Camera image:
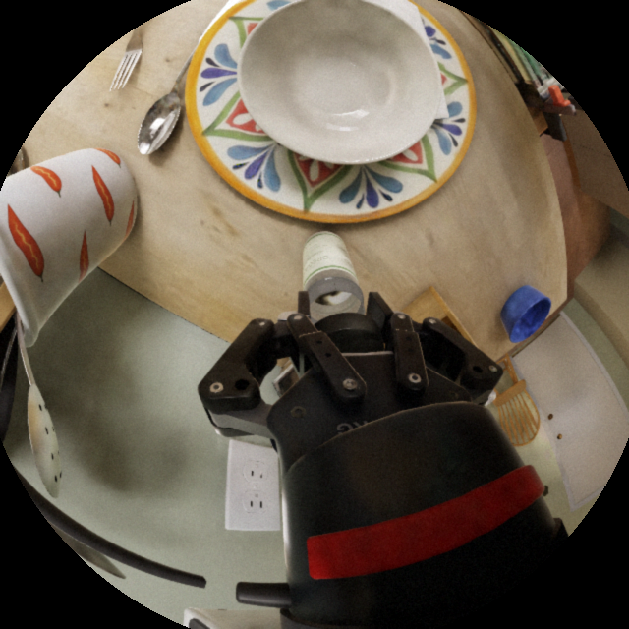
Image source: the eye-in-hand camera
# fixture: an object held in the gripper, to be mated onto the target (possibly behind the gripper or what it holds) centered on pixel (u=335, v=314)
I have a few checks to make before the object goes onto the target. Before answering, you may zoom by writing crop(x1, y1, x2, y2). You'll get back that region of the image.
crop(260, 230, 390, 360)
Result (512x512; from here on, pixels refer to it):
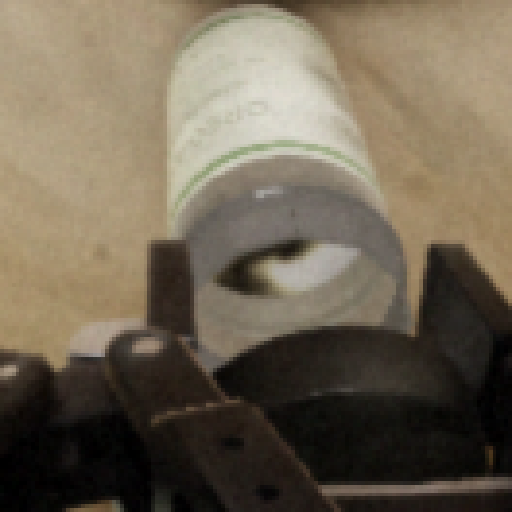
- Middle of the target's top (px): (296, 332)
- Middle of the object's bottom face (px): (327, 433)
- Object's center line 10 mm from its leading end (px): (336, 479)
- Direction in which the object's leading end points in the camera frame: [-0.06, -0.68, 0.73]
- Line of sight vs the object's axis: 50°
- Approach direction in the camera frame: [-0.05, -0.66, 0.75]
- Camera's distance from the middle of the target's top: 16.9 cm
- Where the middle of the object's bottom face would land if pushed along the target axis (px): (311, 348)
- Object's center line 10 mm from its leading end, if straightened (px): (336, 478)
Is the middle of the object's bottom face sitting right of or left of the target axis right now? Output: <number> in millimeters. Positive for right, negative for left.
2.2
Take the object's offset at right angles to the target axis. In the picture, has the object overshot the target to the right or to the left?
It has overshot to the right.
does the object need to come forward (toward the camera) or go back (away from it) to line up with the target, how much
forward, 4.7 mm
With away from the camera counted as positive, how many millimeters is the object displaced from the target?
4.7 mm
